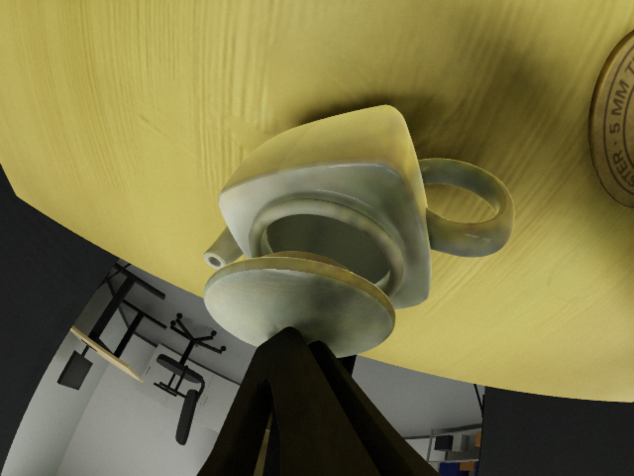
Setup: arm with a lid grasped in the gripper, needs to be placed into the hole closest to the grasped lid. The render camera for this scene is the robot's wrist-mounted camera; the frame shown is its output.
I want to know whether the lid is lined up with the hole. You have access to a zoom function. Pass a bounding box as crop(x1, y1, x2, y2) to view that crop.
crop(160, 140, 430, 410)
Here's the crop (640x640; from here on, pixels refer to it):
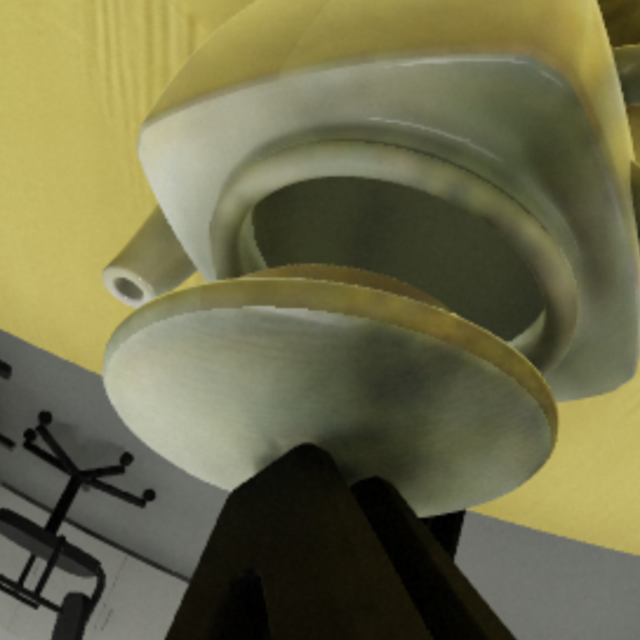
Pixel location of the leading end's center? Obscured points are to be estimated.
(337, 353)
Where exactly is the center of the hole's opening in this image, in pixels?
(381, 307)
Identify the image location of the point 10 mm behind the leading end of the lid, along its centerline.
(326, 420)
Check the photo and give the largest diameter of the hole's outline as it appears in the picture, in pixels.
329
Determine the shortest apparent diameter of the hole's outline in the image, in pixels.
202
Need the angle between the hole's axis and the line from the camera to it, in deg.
53
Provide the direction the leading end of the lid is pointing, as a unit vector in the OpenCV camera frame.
[0.11, -0.73, 0.67]
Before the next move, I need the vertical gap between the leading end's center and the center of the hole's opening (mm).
4
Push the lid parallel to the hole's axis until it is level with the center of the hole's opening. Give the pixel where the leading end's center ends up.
(346, 330)
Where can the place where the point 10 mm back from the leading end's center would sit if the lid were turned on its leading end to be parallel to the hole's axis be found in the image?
(313, 417)
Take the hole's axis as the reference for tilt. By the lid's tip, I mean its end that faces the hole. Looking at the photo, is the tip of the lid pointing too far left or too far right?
It's pointing too far left.
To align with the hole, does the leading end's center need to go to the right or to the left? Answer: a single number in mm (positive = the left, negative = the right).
-3
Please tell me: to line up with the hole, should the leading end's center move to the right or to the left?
Right
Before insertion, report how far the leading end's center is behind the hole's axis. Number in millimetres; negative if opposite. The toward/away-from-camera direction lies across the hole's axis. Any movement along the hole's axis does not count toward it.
8
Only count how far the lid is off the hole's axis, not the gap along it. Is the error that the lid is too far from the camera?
Yes
